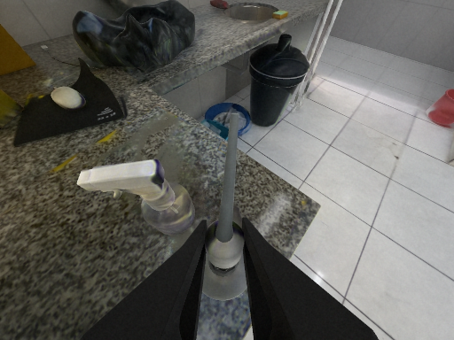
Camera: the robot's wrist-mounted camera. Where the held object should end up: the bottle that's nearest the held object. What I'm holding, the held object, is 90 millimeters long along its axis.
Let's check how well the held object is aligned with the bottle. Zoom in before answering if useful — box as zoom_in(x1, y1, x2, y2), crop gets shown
zoom_in(160, 180, 290, 310)
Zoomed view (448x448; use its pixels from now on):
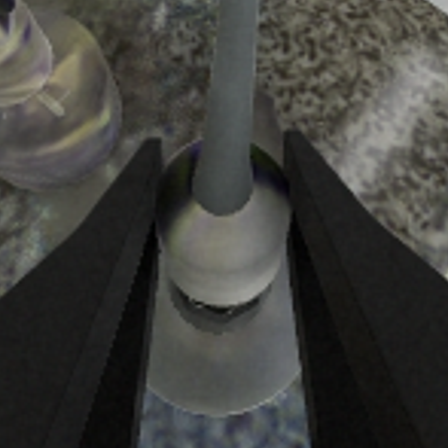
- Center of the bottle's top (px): (220, 265)
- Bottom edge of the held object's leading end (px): (222, 306)
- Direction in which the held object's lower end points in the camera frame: [-0.01, 0.72, 0.69]

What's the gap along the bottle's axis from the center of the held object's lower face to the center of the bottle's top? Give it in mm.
Unclear from nearly end-on: probably 0 to 6 mm. A side view would settle it.
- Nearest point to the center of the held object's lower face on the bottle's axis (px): (220, 264)
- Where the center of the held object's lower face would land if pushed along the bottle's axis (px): (222, 238)
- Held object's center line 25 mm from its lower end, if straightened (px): (225, 218)

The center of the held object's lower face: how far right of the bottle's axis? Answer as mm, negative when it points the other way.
0.4

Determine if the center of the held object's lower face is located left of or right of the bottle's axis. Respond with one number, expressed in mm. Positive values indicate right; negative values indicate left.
0.4

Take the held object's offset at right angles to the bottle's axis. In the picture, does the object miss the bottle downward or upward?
It misses upward in the picture.

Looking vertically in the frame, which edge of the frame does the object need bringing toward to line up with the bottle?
The bottom edge

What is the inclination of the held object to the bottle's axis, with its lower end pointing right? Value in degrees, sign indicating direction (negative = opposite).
1

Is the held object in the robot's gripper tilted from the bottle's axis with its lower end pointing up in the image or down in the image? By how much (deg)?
14 degrees down
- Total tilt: 14 degrees
